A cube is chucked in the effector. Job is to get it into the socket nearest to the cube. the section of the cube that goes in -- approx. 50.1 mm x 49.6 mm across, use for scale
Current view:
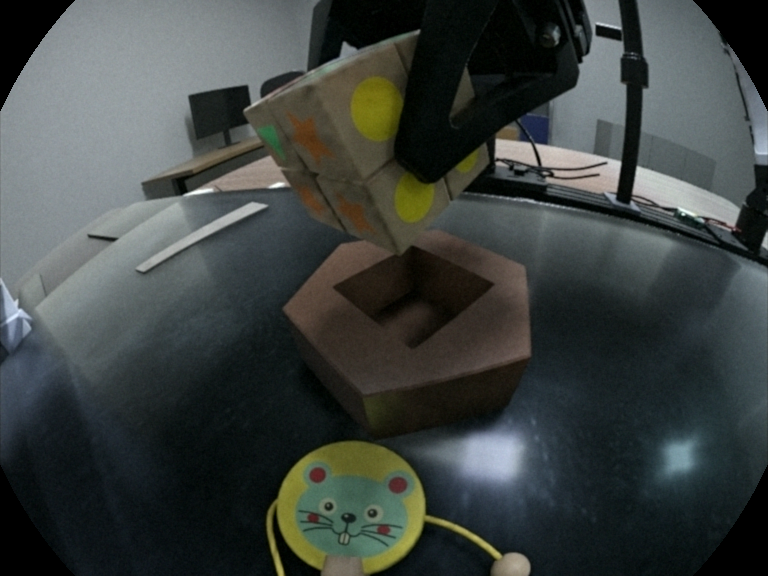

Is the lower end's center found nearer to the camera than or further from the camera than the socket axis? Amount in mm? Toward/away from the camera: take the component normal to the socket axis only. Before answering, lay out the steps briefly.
Lower end at (396, 191), socket at (413, 285)
Gap along the axis ≈ 43.4 mm
Pushed straight in, it lands at (402, 288)
Its miss has a component of 2.4 px nearer to the camera
Scale that way ≈ 1.38 px/mm
Offset = 2.4 / 1.38 = 1.7 mm
Answer: nearer, 1.7 mm
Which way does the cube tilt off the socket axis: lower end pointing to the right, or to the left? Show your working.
Lower end at (396, 191)
50 mm back along its center line: (337, 60)
If it were straight, that would be at (385, 51)
The difference has a component of 45.5 px to the left
At about 3.34 px/mm, that's 45.5 / 3.34 = 13.6 mm
Its back end leans asin(13.6 / 50) = 16° that way, so its lower end points to the right
Answer: right
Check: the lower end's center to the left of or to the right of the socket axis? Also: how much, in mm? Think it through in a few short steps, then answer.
Lower end at (396, 191), socket at (413, 285)
Gap along the axis ≈ 43.4 mm
Pushed straight in, it lands at (402, 288)
Its miss has a component of 11.4 px to the left
Scale that way ≈ 2.29 px/mm
Offset = 11.4 / 2.29 = 5.0 mm
Answer: left, 5.0 mm
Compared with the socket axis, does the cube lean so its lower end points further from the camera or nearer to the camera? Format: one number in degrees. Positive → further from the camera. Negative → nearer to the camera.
14
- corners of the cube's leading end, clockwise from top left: (312, 219), (394, 152), (490, 166), (399, 259)
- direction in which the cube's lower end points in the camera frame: [0.35, 0.60, 0.72]
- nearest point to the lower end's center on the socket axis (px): (410, 189)
